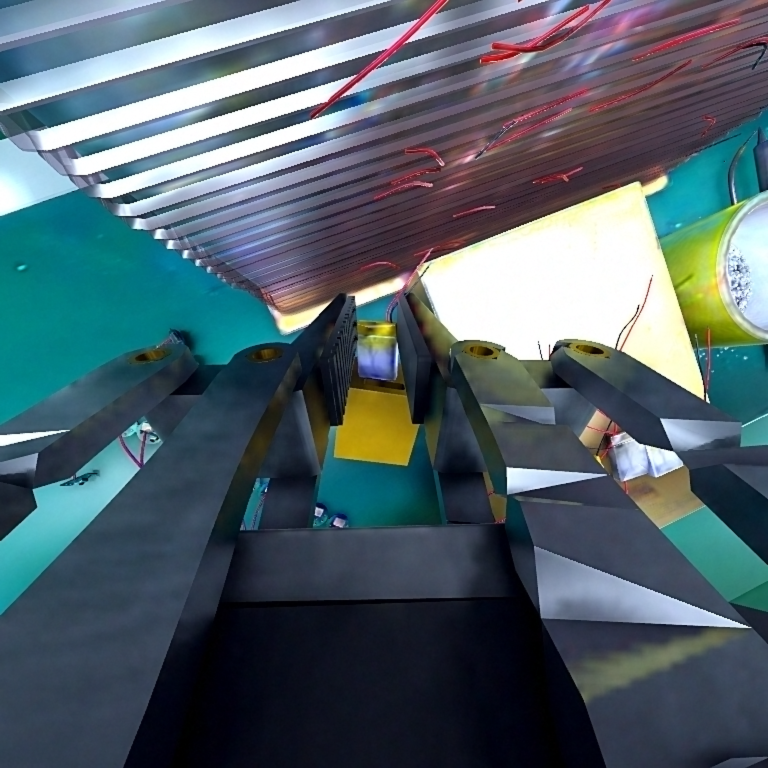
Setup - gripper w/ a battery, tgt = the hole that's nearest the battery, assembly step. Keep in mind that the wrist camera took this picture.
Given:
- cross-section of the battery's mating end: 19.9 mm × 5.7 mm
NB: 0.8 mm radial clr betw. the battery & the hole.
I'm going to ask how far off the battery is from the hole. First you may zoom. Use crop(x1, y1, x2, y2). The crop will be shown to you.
crop(270, 210, 520, 460)
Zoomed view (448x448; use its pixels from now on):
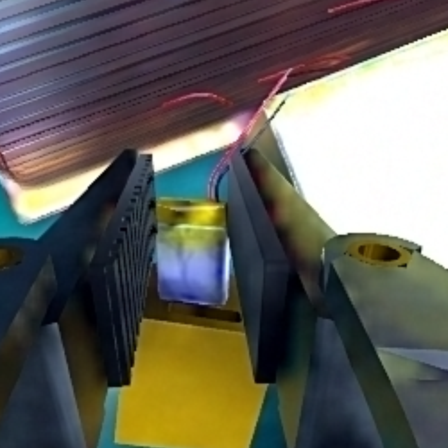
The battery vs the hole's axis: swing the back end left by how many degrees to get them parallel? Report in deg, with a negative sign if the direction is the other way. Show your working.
Leading end at (193, 299)
50 mm back along its center line: (189, 111)
If it were straight, that would be at (226, 114)
The difference has a component of 36.4 px left
At about 4.2 px/mm, that's 36.4 / 4.2 = 8.7 mm
Its back end leans asin(8.7 / 50) = 10° that way, so its leading end points right
So: -10
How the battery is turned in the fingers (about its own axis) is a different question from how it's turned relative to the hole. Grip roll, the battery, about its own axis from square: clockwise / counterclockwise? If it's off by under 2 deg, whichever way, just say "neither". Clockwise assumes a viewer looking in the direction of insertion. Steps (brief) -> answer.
Across its leading end, its midline runs from (161, 296) to (226, 303)
Square in the fingers, that would run from (159, 300) to (227, 299)
So it's rolled about 15° clockwise
So: Clockwise
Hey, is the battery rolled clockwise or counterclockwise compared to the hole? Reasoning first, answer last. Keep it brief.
Across its leading end, its midline runs from (161, 296) to (226, 303)
Matched to the hole, that would run from (159, 300) to (227, 299)
So it's rolled about 14° clockwise
So: Clockwise
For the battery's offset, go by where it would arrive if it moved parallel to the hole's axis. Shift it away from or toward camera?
Toward
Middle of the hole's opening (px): (204, 312)
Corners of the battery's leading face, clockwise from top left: (164, 292), (228, 299), (224, 307), (158, 300)
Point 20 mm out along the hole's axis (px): (217, 246)
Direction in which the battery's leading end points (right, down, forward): [0.01, 0.88, 0.48]
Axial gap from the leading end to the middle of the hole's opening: 1.7 mm
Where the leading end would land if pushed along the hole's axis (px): (192, 305)
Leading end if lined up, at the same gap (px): (205, 307)
